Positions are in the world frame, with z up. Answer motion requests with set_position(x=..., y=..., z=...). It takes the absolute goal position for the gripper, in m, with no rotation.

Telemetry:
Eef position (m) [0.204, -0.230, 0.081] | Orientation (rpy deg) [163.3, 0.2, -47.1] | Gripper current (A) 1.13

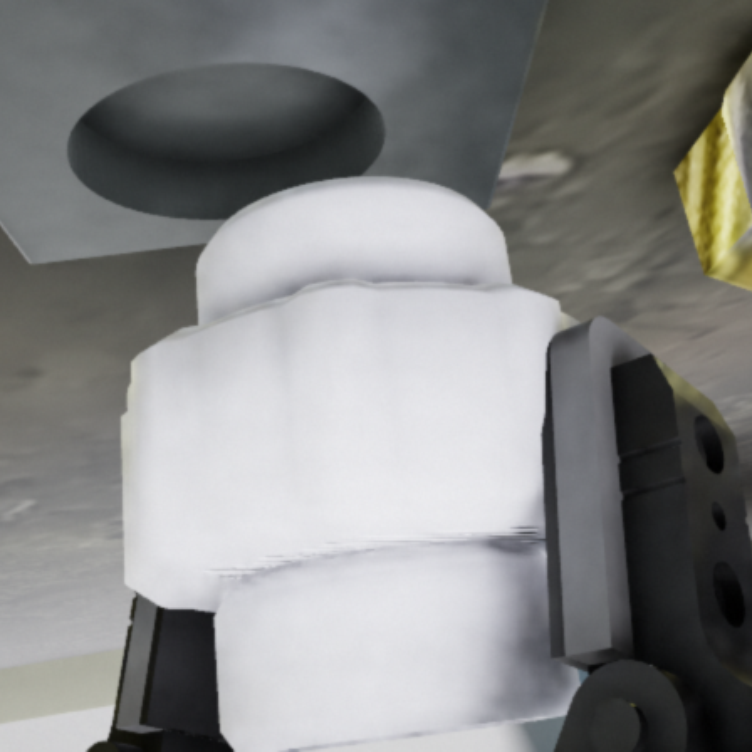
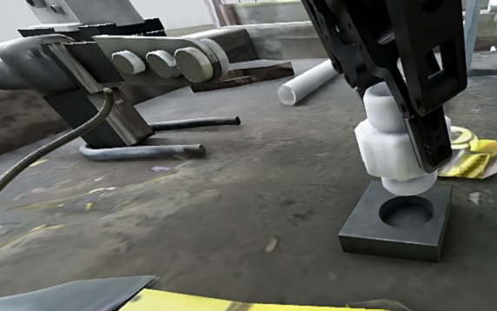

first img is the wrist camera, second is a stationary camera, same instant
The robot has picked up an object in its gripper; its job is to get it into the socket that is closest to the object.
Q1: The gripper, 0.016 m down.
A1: set_position(x=0.204, y=-0.230, z=0.065)

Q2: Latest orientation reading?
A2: [163.3, 0.2, -47.1]

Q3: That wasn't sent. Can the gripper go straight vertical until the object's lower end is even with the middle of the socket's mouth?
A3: set_position(x=0.204, y=-0.230, z=0.064)
